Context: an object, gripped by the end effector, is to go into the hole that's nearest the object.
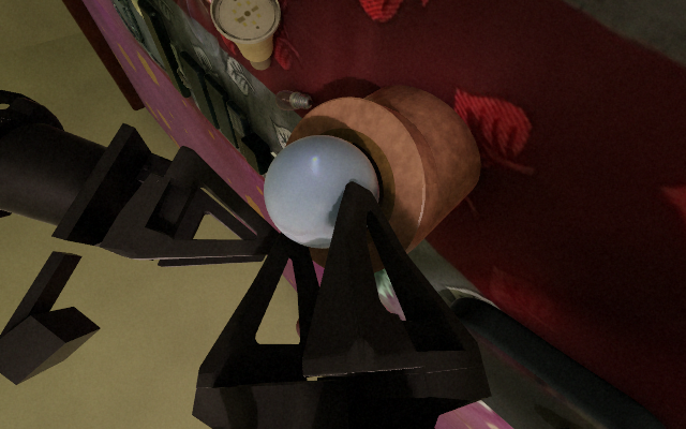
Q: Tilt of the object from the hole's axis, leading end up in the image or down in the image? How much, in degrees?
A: up, 1°

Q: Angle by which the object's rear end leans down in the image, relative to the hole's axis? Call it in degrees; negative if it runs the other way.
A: 1

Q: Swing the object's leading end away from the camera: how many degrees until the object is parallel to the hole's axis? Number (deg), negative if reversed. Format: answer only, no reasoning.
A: 0

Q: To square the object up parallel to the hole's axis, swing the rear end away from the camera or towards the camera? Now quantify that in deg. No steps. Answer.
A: 0°

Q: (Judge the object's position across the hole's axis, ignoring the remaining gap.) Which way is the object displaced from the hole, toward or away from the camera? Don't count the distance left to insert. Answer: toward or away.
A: toward

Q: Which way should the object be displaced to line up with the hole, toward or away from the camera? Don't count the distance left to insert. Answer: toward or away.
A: away
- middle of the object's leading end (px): (335, 190)
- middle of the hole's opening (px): (338, 190)
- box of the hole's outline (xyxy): [301, 140, 383, 238]
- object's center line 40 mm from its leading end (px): (283, 198)
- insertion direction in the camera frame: [0.58, -0.13, 0.81]
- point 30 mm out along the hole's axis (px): (304, 194)
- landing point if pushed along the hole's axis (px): (345, 189)
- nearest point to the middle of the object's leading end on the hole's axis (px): (328, 191)
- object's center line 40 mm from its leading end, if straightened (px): (283, 195)
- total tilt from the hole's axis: 1°
